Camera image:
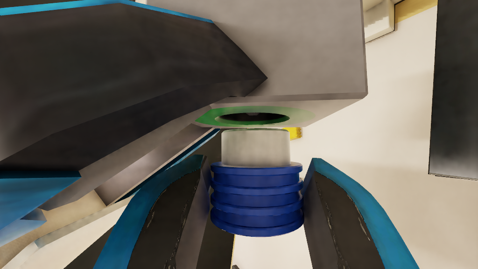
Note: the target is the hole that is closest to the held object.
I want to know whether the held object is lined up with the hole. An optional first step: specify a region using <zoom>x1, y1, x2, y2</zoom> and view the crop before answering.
<zoom>180, 70, 330, 220</zoom>
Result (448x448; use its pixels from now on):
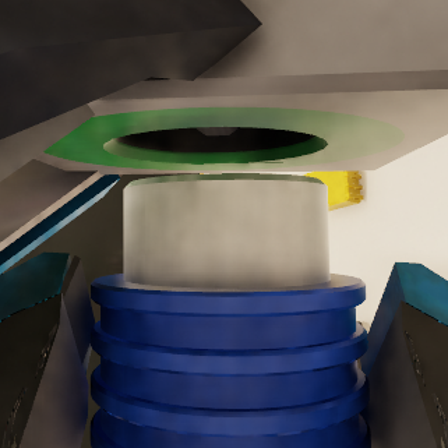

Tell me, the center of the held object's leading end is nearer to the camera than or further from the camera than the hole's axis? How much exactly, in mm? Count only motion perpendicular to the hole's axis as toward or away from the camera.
Nearer, 1.9 mm

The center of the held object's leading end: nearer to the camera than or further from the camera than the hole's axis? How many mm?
Nearer, 1.9 mm

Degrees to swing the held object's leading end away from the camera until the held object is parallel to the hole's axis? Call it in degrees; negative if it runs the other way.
0

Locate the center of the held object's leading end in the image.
(223, 183)

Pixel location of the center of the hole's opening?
(212, 147)

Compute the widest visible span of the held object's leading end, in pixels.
203 px

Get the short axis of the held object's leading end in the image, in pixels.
19 px

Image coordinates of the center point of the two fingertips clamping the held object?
(229, 317)

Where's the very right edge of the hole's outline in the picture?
(319, 145)

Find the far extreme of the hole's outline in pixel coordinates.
(213, 162)

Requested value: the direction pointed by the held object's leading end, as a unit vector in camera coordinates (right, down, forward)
[-0.01, -1.00, 0.07]

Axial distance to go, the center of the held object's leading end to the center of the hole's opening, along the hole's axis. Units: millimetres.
6.1 mm

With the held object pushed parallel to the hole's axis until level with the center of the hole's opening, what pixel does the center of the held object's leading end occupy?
(223, 145)
